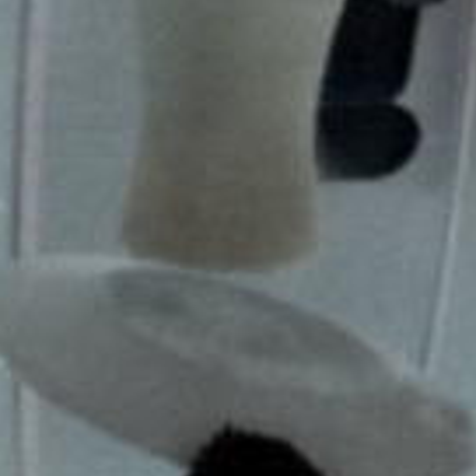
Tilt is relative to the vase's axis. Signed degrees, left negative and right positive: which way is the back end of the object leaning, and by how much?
-13.3°
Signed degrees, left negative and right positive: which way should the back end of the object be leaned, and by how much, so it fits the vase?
+13.3°
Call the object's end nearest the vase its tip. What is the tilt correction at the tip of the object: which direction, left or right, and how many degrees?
Left, 13.3°
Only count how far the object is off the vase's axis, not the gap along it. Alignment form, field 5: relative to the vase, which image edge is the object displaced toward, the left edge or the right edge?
Right edge
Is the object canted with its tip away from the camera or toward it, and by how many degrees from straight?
Tip away from the camera, 4.8°
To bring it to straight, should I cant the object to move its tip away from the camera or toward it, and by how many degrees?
Tip toward the camera, 4.8°
